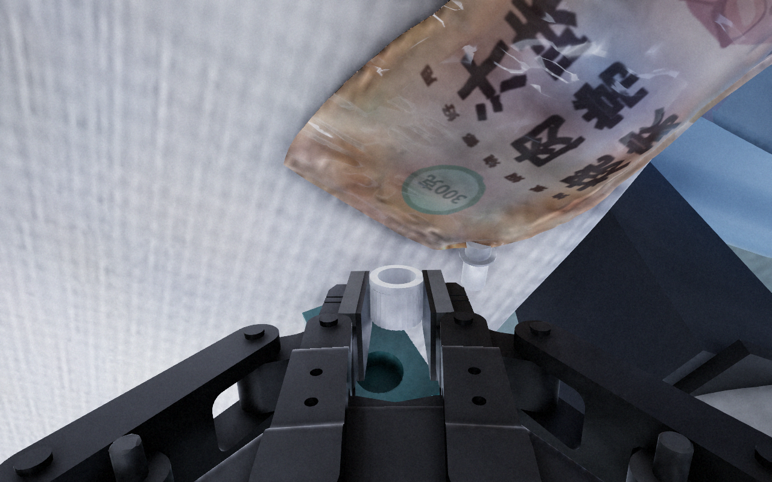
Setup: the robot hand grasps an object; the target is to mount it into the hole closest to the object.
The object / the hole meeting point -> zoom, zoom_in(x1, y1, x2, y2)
zoom_in(250, 260, 470, 480)
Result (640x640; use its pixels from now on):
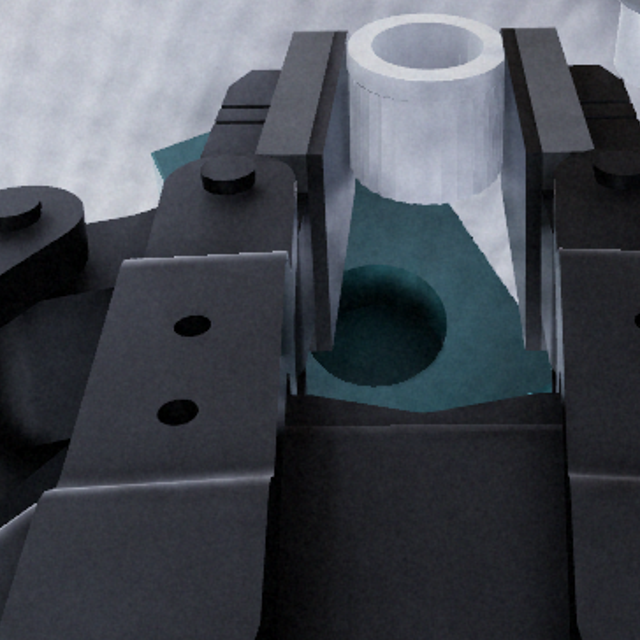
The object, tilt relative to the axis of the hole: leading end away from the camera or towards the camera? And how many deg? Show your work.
Leading end at (426,166)
10 mm back along its center line: (426,94)
If it were straight, that would be at (426,110)
The difference has a component of 19.1 px away from the camera
At about 6.04 px/mm, that's 19.1 / 6.04 = 3.2 mm
Its back end leans asin(3.2 / 10) = 19° that way, so its leading end points towards the camera
Answer: 19° towards
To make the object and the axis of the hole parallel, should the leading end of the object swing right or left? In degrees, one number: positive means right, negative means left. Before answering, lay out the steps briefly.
Leading end at (426,166)
10 mm back along its center line: (426,94)
If it were straight, that would be at (426,110)
The difference has a component of 1.5 px right
At about 8.36 px/mm, that's 1.5 / 8.36 = 0.2 mm
Its back end leans asin(0.2 / 10) = 1° that way, so its leading end points left
Answer: +1
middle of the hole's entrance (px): (375,323)
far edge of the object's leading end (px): (423,129)
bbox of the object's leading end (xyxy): [350, 129, 502, 207]
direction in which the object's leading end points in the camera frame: [0.00, 0.94, 0.35]
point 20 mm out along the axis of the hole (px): (372,232)
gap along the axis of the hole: 33.3 mm
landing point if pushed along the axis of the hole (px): (425,325)
